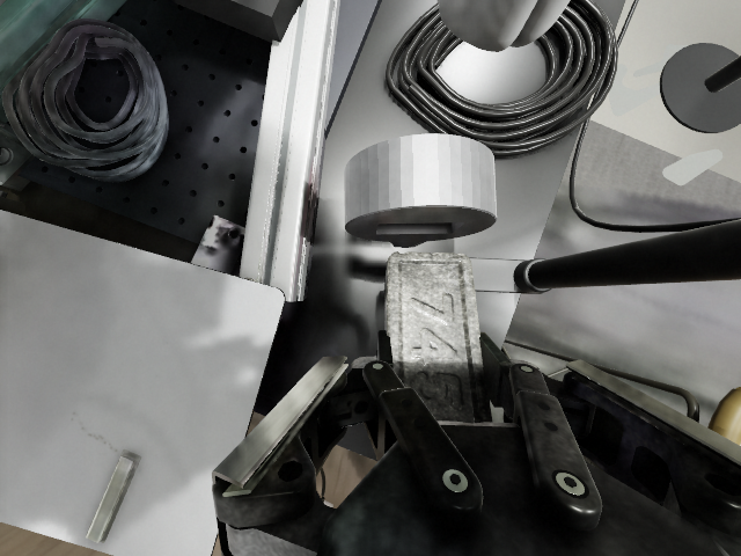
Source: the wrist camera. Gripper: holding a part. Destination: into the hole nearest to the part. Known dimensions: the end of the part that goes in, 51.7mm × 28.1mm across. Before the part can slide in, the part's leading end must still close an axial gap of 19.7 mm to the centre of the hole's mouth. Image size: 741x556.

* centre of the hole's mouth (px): (417, 228)
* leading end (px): (424, 260)
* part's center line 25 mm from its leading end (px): (427, 296)
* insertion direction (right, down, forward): [-0.02, -1.00, 0.07]
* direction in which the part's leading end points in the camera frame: [0.02, -0.91, 0.42]
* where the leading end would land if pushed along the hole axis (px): (423, 230)
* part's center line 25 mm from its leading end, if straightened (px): (425, 299)
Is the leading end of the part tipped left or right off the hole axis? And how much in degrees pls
1.6° left
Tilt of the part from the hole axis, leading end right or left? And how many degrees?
1.6° left
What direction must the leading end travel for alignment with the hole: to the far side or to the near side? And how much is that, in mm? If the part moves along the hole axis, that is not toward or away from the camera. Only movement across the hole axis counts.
Hard to tell from this view: probably between 10.0 mm to the near side and 4.0 mm to the far side. I'd look again from closer, or from another side.
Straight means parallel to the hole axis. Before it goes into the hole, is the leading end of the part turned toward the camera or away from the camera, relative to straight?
away
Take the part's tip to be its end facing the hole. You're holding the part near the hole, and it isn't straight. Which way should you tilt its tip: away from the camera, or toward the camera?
toward
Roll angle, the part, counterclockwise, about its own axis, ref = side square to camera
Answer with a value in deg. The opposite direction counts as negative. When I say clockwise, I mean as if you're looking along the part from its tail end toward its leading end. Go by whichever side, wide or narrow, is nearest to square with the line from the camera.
-10.4
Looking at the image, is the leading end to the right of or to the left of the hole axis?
right
